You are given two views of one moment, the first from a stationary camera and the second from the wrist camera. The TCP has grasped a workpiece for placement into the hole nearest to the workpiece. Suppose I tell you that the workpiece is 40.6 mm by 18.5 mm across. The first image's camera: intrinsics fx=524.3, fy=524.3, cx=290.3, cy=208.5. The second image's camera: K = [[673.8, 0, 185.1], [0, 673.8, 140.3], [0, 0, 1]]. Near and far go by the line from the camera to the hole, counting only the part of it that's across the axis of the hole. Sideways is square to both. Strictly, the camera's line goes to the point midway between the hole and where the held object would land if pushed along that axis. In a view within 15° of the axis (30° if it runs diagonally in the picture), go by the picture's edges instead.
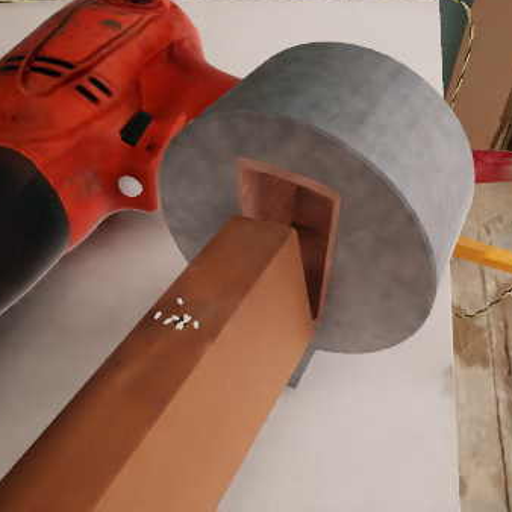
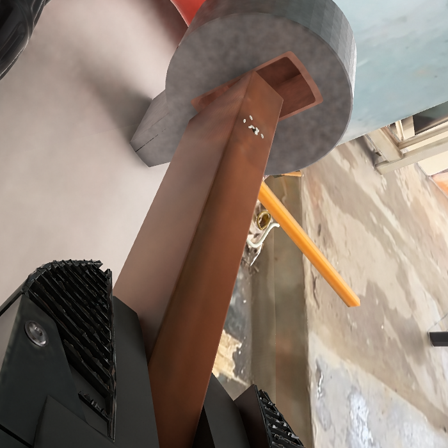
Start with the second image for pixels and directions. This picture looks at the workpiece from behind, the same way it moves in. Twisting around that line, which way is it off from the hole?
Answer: Counterclockwise.
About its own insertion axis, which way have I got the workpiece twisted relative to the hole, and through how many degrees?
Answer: Counterclockwise, through 12 degrees.
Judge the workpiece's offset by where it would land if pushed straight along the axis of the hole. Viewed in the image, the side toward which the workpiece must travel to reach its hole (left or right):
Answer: Right
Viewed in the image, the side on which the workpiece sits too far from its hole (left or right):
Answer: Left
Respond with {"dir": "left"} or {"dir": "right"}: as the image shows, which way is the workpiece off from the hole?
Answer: {"dir": "left"}
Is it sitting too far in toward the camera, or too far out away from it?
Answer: Too far out away from it
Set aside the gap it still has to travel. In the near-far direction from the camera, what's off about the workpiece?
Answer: It's too far from the camera.
